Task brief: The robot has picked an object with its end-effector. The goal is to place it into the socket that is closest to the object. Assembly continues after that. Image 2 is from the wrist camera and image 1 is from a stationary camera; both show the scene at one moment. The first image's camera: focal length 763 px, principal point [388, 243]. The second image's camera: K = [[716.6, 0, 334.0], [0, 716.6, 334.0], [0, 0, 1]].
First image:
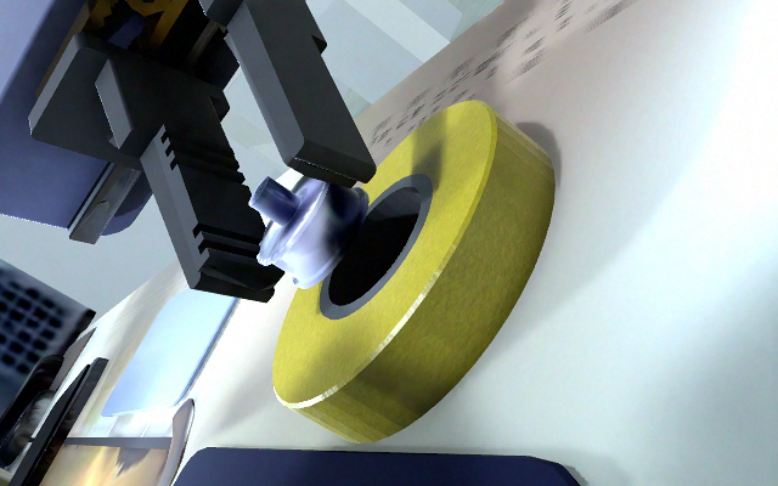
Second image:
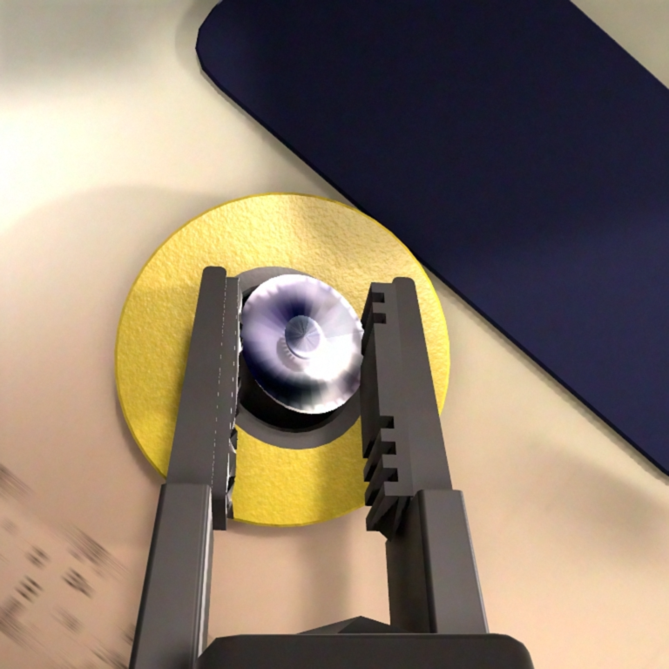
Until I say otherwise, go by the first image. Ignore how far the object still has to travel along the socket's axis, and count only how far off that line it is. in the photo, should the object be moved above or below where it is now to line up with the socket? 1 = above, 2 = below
1
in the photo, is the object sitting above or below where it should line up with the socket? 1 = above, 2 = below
2
